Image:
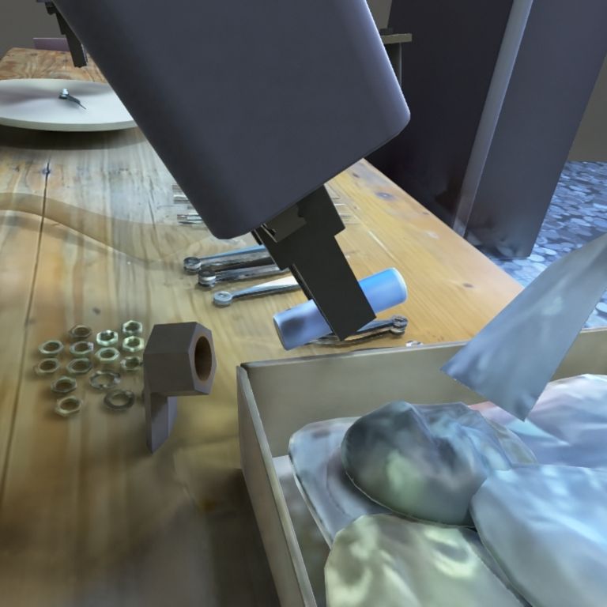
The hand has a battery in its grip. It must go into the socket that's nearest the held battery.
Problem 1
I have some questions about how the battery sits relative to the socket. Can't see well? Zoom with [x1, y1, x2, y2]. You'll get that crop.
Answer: [140, 170, 430, 460]
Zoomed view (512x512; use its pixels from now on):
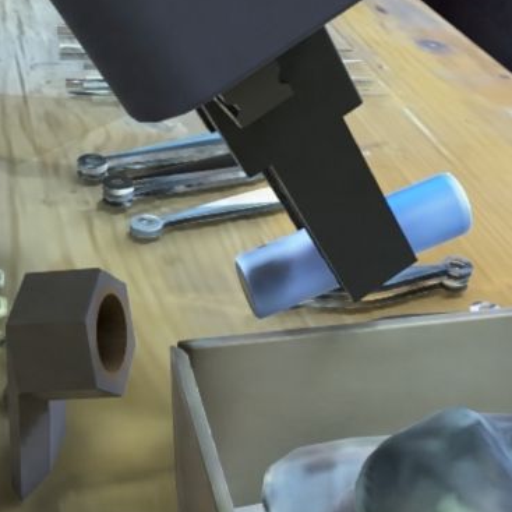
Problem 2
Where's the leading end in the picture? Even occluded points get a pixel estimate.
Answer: [245, 289]
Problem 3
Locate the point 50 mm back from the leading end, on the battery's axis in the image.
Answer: [457, 203]
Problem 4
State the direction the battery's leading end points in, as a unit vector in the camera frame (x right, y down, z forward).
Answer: [-0.91, 0.36, -0.18]
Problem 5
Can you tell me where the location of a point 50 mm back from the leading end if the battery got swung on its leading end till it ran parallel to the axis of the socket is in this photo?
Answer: [489, 273]
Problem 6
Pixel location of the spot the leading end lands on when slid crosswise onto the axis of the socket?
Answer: [248, 325]
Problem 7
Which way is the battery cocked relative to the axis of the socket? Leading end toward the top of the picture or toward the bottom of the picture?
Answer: Down
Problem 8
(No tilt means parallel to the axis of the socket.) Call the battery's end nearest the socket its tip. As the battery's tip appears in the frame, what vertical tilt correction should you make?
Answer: Tip tilted up
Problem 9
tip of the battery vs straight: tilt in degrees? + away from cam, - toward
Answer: -20.3°
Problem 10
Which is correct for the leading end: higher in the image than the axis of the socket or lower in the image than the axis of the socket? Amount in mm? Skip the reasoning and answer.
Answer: Higher, 8 mm
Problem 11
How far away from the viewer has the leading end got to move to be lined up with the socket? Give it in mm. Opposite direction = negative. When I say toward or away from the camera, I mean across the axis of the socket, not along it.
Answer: 1
